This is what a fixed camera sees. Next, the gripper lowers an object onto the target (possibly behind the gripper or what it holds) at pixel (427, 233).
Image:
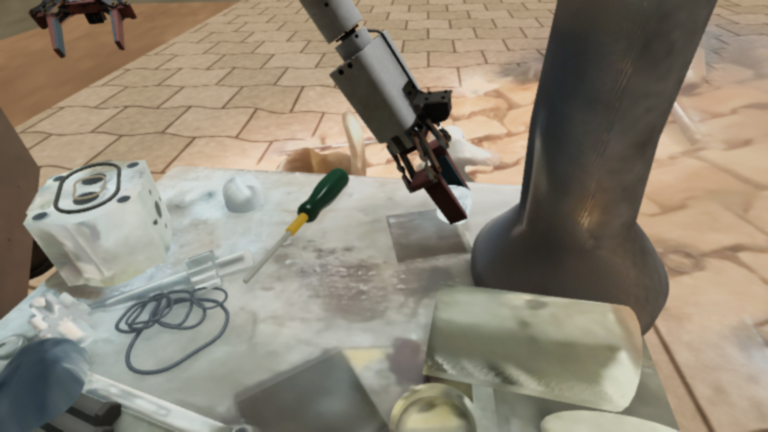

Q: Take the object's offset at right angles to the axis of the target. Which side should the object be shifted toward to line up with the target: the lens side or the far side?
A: the lens side
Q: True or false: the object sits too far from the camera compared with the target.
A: True
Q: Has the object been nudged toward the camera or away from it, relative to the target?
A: Away from it
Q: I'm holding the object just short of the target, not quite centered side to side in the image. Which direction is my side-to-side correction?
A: Leftward.
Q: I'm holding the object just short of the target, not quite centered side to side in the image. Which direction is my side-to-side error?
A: Rightward.
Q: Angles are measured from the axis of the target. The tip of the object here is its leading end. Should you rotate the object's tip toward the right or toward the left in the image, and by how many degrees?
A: Toward the right, 4°
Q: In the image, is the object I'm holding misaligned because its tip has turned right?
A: No
